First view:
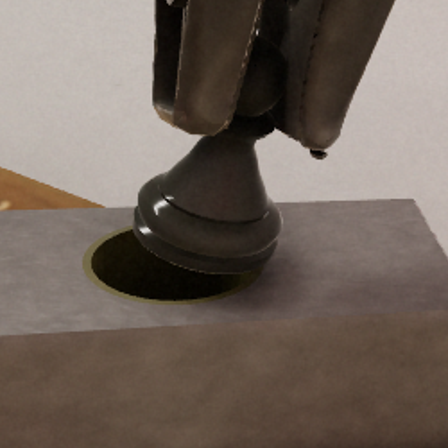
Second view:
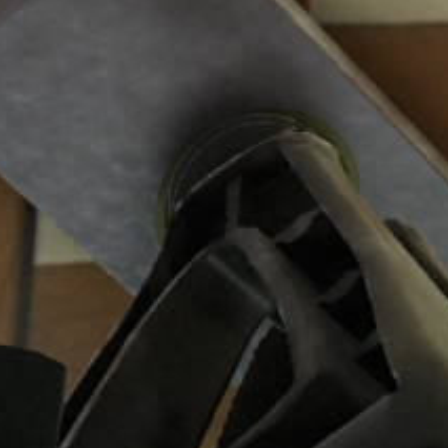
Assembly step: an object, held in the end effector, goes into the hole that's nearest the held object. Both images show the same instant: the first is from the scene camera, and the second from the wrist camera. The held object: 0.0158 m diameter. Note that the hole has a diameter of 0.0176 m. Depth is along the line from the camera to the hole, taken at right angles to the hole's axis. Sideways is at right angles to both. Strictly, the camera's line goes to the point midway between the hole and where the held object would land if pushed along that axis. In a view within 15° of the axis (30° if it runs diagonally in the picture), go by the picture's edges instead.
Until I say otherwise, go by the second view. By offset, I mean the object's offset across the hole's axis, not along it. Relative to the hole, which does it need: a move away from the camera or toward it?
away

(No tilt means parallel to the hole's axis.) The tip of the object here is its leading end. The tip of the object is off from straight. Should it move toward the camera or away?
toward
